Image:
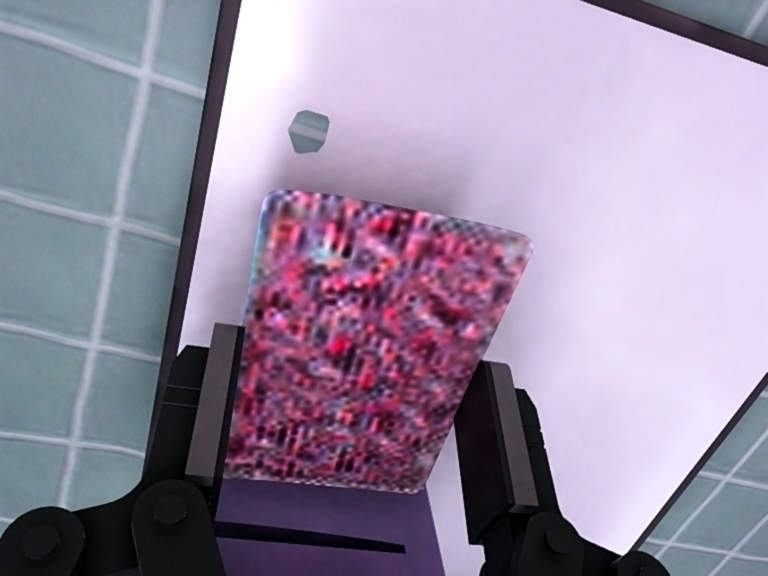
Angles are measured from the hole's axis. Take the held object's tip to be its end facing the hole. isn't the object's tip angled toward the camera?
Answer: no
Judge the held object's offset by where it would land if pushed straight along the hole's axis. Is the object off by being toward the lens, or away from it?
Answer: Away from the lens, 3 mm.
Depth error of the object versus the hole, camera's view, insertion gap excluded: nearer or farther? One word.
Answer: farther
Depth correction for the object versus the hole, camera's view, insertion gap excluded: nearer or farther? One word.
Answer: nearer
